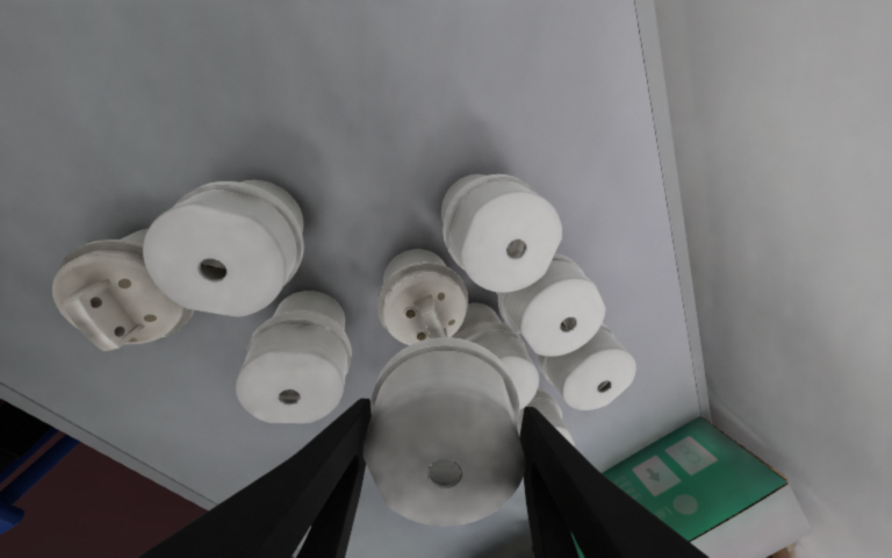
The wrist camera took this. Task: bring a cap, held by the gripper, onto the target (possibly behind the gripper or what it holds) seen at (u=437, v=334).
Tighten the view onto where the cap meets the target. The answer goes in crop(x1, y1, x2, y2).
crop(290, 260, 560, 530)
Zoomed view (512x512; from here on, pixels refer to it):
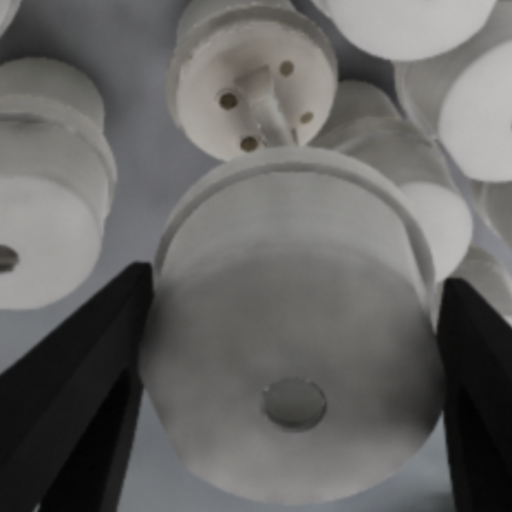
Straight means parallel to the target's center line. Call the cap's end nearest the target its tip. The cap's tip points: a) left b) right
b
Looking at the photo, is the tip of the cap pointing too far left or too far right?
It's pointing too far right.
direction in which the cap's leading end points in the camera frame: [0.00, -0.24, 0.97]
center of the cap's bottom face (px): (294, 271)
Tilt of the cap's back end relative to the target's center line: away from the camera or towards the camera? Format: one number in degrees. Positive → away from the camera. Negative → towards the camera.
-15
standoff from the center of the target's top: 41.1 mm
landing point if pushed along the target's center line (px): (260, 142)
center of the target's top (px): (278, 140)
